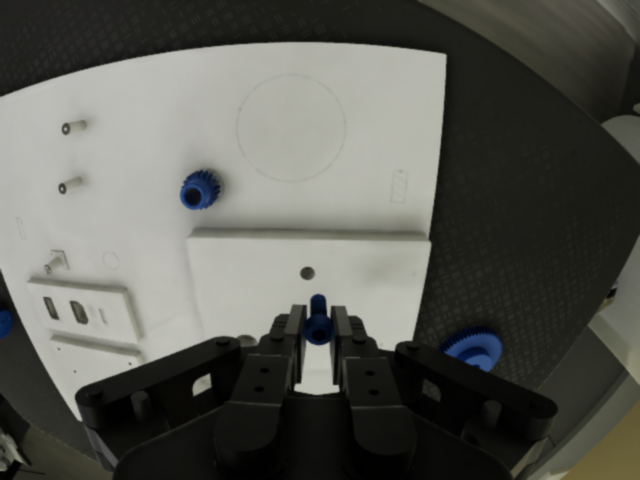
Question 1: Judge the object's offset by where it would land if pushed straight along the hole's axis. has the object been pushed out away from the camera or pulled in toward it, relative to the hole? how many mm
pulled in toward the camera, 2.5 mm

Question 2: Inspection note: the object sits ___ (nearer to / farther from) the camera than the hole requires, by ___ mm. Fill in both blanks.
Nearer to, 2.5 mm

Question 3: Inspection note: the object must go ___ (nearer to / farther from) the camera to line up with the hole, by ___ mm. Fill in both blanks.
Farther from, 2.5 mm

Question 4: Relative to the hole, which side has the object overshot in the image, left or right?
Right
